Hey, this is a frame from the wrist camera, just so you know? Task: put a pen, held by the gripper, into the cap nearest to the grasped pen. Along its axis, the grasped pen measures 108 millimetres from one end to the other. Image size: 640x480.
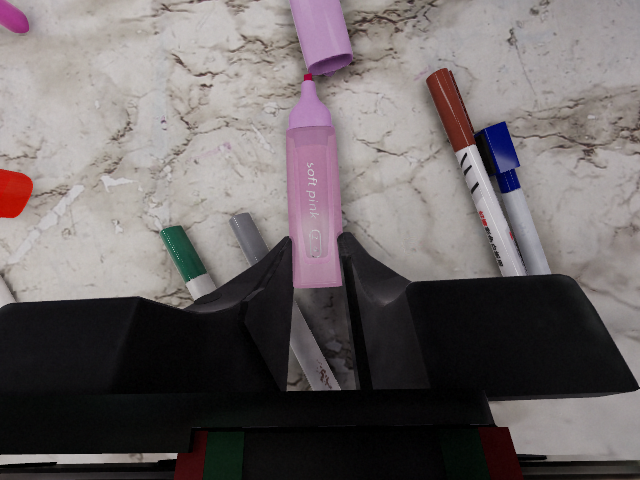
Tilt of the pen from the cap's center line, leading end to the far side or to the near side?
Far side
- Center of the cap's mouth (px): (330, 64)
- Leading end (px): (307, 73)
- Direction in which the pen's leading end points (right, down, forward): [-0.05, -1.00, 0.08]
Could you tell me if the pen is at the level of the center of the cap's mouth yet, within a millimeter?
Yes
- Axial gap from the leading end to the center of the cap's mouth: 0.5 mm
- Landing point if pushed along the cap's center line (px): (307, 72)
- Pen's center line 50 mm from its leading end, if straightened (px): (333, 168)
